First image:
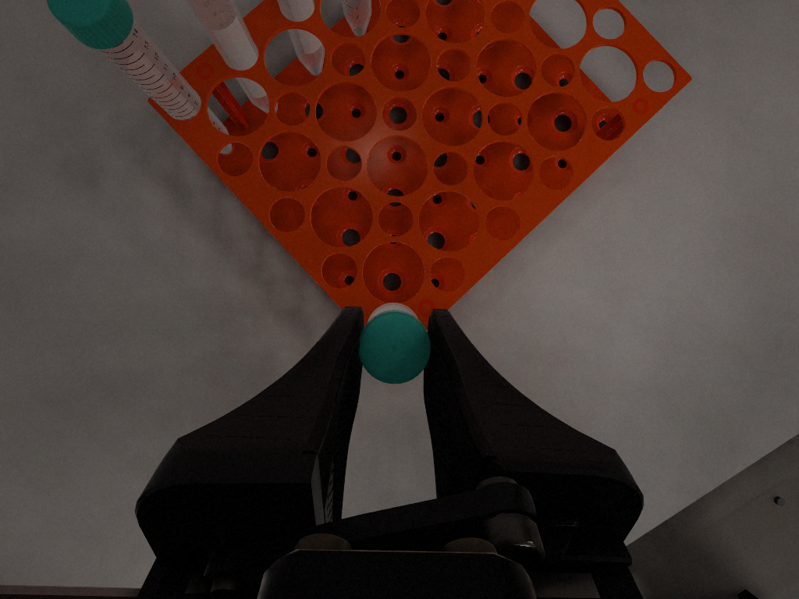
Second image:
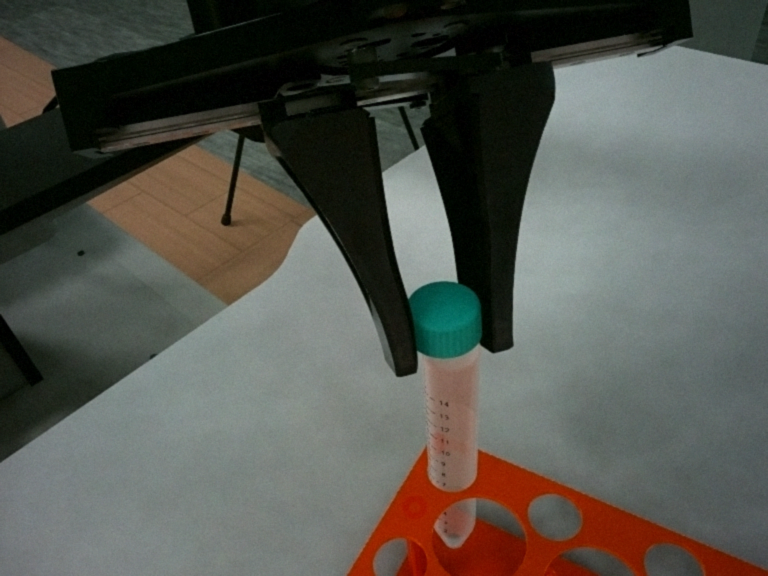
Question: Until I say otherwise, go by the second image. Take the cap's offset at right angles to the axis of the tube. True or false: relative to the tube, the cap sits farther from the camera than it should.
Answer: True
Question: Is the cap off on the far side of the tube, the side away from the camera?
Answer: Yes
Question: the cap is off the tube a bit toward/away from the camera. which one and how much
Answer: away, 4 mm
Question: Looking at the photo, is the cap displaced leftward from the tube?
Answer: Yes
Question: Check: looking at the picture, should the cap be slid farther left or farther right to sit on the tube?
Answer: Farther right
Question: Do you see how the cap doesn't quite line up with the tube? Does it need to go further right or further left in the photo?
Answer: It needs to go further right.
